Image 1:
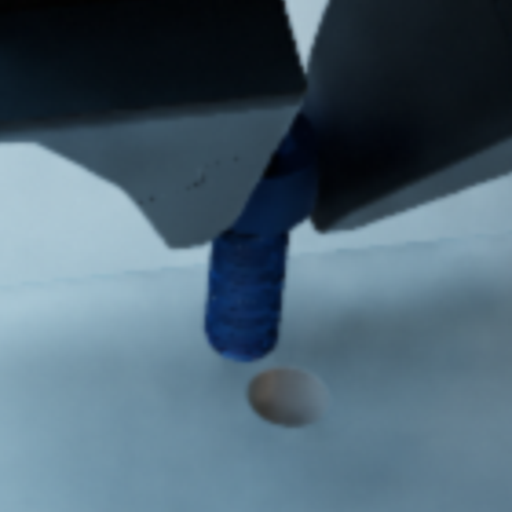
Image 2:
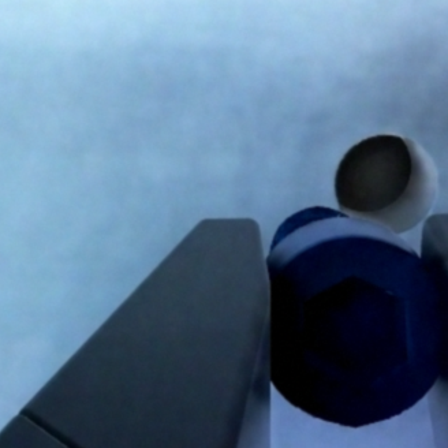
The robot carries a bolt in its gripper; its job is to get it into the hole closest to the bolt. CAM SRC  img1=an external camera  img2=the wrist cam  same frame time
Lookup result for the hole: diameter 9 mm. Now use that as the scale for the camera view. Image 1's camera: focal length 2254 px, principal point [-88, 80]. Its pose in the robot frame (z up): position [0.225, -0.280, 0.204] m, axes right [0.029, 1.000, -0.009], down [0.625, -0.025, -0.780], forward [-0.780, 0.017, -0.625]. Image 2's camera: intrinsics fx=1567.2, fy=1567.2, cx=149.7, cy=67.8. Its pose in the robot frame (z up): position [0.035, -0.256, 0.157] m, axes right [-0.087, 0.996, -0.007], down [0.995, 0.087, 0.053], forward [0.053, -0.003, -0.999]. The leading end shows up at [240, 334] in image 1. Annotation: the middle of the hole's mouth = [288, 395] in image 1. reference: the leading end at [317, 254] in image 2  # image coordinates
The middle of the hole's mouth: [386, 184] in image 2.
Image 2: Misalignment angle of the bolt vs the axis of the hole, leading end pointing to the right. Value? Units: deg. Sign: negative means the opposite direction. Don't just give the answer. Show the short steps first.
Leading end at [317, 254]
20 mm back along its center line: [342, 306]
If it were straight, that would be at [347, 304]
The difference has a component of 5.1 px to the left
At about 14.66 px/mm, that's 5.1 / 14.66 = 0.3 mm
Its tail end leans asin(0.3 / 20) = 1° that way, so its leading end points to the right
Answer: +1
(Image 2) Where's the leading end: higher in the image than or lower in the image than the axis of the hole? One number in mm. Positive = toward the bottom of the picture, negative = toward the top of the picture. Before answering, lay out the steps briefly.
Leading end at [317, 254], hole at [386, 184]
Gap along the axis ≈ 14.4 mm
Pushed straight in, it lands at [301, 226]
Its miss has a component of 42.1 px toward the bottom of the picture
Scale that way ≈ 11.03 px/mm
Offset = 42.1 / 11.03 = 3.8 mm
Answer: +3.8
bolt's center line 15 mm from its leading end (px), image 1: [250, 231]
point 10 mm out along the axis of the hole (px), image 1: [297, 332]
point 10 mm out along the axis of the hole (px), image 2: [403, 199]
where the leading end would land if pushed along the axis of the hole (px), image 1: [230, 427]
